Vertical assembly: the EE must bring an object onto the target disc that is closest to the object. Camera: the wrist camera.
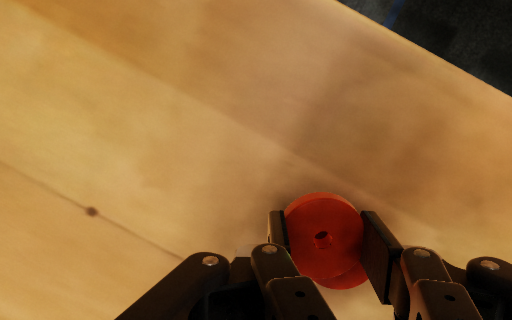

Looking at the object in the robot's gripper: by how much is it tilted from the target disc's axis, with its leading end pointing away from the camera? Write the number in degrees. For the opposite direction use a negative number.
-2
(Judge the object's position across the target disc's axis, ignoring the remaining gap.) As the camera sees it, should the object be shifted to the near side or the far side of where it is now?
the far side
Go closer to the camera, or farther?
Farther.
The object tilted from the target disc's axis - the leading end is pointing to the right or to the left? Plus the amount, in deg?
Left, 5 degrees
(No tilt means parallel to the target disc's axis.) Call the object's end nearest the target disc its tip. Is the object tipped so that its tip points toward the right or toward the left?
Its tip points toward the left.
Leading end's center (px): (319, 231)
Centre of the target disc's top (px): (339, 254)
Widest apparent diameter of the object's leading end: 84 px
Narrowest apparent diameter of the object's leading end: 77 px
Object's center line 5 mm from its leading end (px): (321, 235)
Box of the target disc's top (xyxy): [299, 216, 380, 290]
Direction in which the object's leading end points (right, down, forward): [0.00, -0.24, 0.97]
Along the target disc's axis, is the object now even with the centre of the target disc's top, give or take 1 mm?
No
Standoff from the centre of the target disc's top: 5.4 mm
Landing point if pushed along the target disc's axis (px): (318, 226)
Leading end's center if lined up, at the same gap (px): (340, 259)
